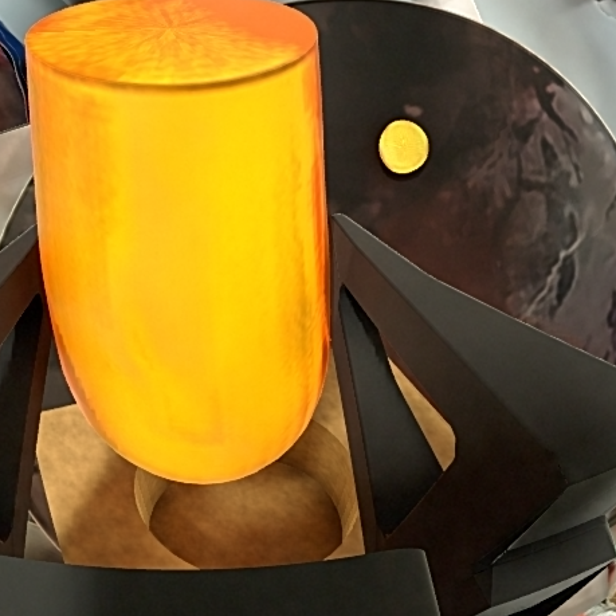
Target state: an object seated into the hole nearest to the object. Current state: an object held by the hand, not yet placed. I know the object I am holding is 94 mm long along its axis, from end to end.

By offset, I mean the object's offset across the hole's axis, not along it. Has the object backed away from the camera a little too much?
Yes
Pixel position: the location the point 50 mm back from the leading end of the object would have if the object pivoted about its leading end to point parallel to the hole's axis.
(184, 254)
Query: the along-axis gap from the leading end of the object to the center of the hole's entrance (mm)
34.1 mm
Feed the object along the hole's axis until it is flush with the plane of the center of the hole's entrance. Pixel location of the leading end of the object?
(203, 468)
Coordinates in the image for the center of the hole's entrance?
(246, 487)
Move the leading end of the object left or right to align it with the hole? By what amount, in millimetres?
right, 11.8 mm
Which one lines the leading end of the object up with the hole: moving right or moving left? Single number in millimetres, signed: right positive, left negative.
11.8
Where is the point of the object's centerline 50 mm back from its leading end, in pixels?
(184, 254)
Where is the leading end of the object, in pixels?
(197, 405)
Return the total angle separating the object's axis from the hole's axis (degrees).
0°
